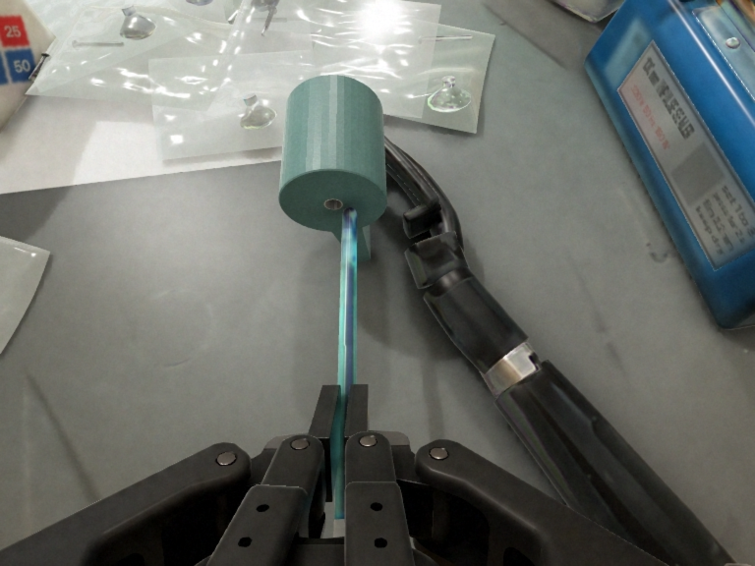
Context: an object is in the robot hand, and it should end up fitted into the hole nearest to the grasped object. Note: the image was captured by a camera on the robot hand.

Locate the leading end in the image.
(349, 210)

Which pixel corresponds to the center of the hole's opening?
(333, 204)

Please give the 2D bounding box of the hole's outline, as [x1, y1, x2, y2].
[324, 199, 341, 209]

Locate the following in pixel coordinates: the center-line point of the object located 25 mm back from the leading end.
(349, 253)

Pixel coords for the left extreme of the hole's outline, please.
(324, 204)

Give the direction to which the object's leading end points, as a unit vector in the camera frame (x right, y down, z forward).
[-0.02, -0.86, 0.51]

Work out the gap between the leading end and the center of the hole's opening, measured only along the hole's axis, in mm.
3.1

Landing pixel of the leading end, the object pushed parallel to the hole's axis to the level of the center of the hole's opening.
(349, 205)

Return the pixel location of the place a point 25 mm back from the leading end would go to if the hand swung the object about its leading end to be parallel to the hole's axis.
(349, 256)

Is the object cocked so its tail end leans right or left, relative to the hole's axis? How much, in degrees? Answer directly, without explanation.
1° left

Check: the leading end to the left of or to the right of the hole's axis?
right

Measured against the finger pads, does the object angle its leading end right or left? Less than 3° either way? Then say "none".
none

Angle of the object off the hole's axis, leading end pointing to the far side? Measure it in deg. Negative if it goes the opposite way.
+6

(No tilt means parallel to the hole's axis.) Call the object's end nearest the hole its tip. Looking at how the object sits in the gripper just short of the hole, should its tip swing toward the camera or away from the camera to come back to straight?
Its tip should swing 6° toward the camera.
